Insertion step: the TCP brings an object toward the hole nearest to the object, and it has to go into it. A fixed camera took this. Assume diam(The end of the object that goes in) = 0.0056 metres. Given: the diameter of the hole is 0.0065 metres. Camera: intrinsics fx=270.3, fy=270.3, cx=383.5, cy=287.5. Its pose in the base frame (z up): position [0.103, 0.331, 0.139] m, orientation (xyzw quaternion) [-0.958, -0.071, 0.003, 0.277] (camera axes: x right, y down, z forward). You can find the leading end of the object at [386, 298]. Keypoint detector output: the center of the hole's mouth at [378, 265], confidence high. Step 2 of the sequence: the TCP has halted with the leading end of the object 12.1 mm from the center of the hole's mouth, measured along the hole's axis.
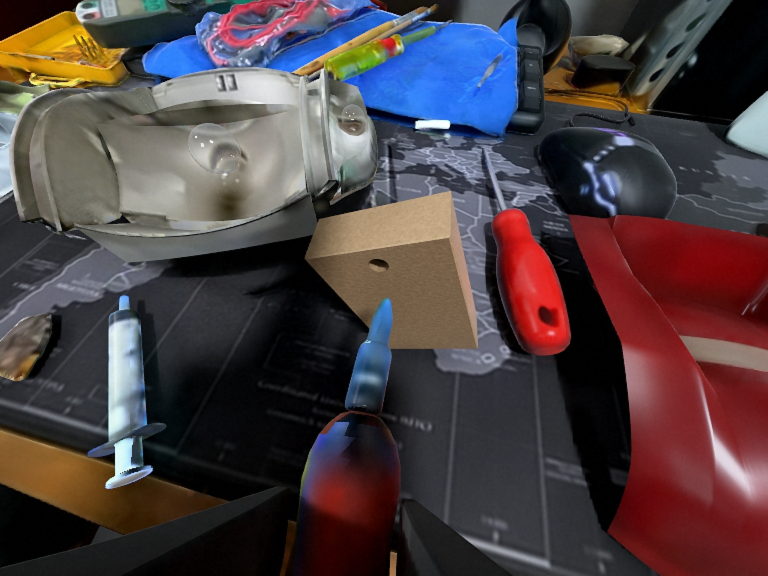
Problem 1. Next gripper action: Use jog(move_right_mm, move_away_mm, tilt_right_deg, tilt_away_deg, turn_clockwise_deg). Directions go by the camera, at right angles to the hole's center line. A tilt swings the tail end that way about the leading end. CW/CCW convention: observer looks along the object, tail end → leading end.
jog(-4.0, 1.9, 0, 0, 0)
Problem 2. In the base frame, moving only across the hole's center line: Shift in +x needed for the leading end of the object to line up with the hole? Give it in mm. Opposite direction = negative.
-4.1
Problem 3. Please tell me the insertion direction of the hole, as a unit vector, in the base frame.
[0.00, 1.00, 0.00]
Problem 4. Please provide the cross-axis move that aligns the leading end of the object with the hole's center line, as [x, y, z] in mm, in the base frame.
[-4.1, 0.0, -1.7]
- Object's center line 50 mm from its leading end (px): [347, 539]
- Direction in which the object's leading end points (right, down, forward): [0.15, -0.84, 0.53]
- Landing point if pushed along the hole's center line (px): [392, 264]
